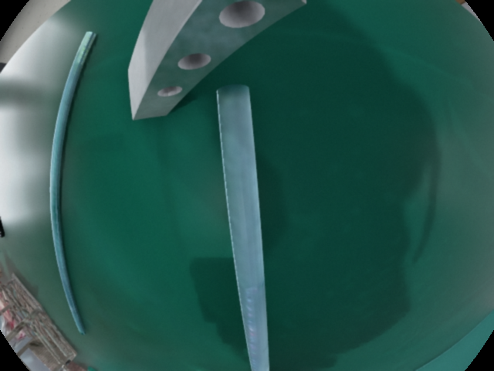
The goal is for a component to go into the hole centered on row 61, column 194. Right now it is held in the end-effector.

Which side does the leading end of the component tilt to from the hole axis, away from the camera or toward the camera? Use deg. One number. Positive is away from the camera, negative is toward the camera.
0
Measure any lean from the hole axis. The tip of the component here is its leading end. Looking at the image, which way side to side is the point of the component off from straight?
Right
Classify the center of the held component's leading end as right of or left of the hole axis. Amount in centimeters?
right, 0.76 cm
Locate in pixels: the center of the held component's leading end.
(232, 89)
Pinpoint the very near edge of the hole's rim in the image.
(191, 54)
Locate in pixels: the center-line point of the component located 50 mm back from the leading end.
(251, 286)
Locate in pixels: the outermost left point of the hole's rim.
(178, 66)
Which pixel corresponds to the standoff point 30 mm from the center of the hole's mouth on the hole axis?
(217, 183)
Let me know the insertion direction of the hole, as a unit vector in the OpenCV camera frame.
[-0.20, -0.97, -0.17]
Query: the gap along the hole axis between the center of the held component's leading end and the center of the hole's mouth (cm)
0.95 cm
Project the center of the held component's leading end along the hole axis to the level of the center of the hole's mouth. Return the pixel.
(225, 55)
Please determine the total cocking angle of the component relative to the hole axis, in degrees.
6 degrees
